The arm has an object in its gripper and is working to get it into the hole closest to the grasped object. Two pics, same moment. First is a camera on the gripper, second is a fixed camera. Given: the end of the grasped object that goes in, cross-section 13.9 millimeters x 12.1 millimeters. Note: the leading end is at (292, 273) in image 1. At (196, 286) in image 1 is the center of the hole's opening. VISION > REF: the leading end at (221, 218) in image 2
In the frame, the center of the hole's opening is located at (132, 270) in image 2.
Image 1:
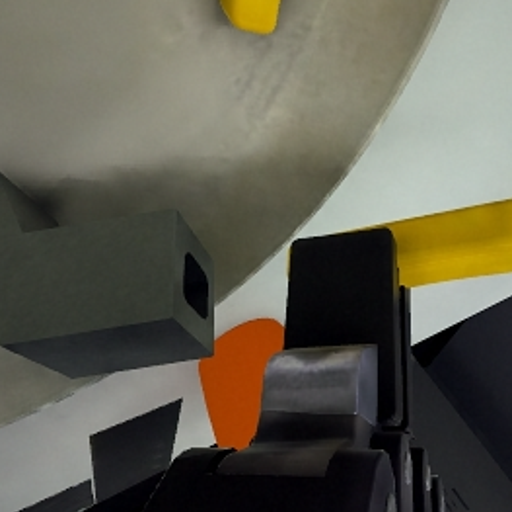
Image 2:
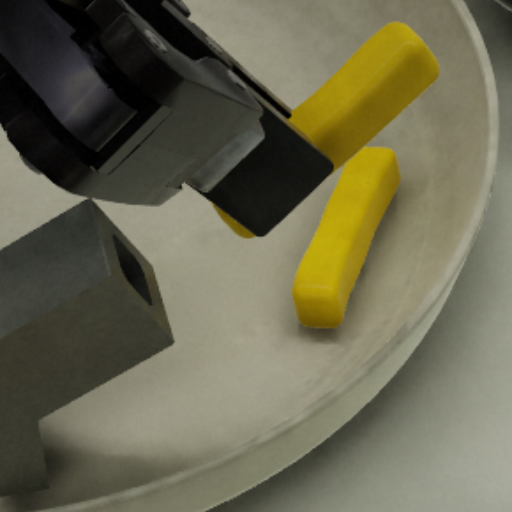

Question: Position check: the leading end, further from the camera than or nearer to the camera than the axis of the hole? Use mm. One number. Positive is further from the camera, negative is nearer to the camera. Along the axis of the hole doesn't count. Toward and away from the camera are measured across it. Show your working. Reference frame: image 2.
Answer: Image 2: leading end at (221, 218), hole at (132, 270)
Image 1: leading end at (292, 273), hole at (196, 286)
Let g be the gap along the axis, d the offset away from image 2's camera, and s the offset downward in image 2
s ≈ 0.0 mm
In image 2 it looks 21.1 mm out along the axis: 0.97 g + 0.24 d = 21.1
In image 1 it looks 0.6 mm across the axis (down is positive): -0.96 d - 0.3 s = 0.6
Solving: g = 21.9 mm, d = -0.6 mm
So: -0.6

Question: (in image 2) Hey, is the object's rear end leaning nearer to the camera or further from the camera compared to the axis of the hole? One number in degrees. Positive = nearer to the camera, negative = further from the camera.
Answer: -4

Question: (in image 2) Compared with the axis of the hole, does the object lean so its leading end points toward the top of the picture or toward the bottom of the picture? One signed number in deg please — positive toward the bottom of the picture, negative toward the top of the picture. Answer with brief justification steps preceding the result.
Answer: Leading end at (221, 218)
50 mm back along its center line: (408, 55)
If it were straight, that would be at (435, 95)
The difference has a component of 48.2 px toward the top of the picture
At about 5.01 px/mm, that's 48.2 / 5.01 = 9.6 mm
Its rear end leans asin(9.6 / 50) = 11° that way, so its leading end points toward the bottom of the picture
So: 11
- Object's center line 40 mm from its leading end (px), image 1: (473, 243)
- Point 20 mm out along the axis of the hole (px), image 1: (283, 272)
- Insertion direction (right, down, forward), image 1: [-0.99, 0.16, 0.03]
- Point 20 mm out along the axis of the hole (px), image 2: (214, 223)
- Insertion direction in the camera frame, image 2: [-0.85, 0.48, 0.24]
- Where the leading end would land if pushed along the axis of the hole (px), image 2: (131, 270)
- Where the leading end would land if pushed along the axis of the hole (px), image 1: (197, 289)

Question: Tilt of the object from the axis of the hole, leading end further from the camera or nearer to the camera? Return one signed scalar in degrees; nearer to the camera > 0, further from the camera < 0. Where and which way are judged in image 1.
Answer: -12

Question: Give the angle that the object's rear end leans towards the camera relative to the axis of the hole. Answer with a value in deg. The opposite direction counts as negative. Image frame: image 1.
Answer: 12
